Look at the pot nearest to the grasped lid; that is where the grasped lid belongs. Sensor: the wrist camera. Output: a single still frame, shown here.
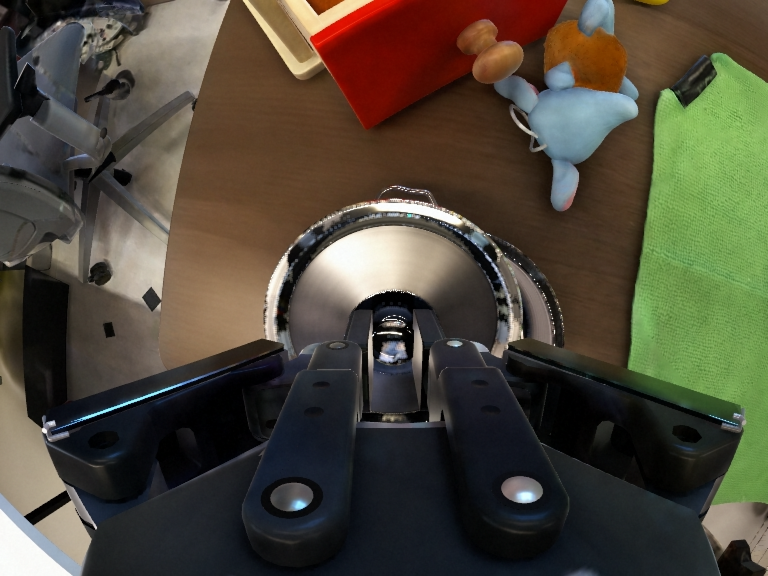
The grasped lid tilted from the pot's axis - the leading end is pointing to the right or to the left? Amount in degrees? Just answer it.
7° left

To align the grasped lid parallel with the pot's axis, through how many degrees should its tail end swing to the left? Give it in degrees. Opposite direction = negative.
7

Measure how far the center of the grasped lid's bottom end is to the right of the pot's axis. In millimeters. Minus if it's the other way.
-22.3

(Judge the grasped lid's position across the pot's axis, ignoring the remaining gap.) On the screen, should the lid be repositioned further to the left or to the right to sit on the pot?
It should be repositioned further to the right.

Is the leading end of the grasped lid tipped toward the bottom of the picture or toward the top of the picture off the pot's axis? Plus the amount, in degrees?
16° up

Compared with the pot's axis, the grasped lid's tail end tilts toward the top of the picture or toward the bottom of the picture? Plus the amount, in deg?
16° down

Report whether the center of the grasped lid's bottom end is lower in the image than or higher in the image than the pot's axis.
Higher

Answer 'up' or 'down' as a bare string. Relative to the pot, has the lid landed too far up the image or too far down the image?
up

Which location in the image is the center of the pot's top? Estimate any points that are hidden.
[450, 348]

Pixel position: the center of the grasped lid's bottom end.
[393, 330]

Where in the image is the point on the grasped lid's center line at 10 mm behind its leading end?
[393, 342]

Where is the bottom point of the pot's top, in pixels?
[445, 455]

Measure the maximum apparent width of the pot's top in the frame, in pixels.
232

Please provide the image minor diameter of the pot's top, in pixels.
225

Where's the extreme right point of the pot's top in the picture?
[565, 348]

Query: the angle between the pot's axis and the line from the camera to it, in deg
13

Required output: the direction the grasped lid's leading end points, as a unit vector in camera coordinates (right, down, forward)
[0.01, -0.35, 0.94]

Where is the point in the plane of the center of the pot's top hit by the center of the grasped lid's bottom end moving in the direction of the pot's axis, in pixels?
[397, 323]

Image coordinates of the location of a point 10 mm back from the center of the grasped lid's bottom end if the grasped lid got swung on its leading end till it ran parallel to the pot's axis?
[390, 335]

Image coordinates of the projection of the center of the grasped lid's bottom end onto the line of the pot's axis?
[451, 357]

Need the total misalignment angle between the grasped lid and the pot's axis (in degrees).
18
